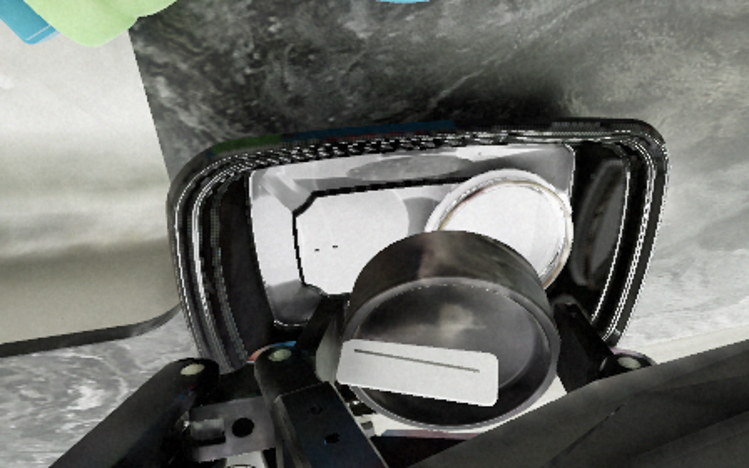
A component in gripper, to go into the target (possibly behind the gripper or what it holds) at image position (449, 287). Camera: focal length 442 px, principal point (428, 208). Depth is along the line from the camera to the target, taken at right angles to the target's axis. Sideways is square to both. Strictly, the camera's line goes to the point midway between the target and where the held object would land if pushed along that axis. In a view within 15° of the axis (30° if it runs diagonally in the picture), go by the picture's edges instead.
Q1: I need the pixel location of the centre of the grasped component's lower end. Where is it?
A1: (447, 310)
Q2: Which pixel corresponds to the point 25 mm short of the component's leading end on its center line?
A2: (448, 361)
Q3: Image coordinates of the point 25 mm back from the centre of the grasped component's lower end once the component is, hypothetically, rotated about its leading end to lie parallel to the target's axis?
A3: (468, 357)
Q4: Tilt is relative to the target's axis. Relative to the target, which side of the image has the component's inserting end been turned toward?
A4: Right
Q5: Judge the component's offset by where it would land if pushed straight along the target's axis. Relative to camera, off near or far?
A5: Near
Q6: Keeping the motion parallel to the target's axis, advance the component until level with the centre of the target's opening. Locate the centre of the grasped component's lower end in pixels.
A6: (427, 266)
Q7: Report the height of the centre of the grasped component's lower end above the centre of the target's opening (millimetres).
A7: 31.6
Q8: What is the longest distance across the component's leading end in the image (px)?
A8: 195
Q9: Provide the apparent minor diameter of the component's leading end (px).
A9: 147
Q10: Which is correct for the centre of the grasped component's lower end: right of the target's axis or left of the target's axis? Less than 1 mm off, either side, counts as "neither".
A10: Left
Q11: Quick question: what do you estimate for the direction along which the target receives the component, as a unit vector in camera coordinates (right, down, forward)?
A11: [-0.25, -0.44, 0.86]
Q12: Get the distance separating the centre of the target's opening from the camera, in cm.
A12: 21.1 cm
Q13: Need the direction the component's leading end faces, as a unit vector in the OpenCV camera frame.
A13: [0.02, -0.50, 0.87]
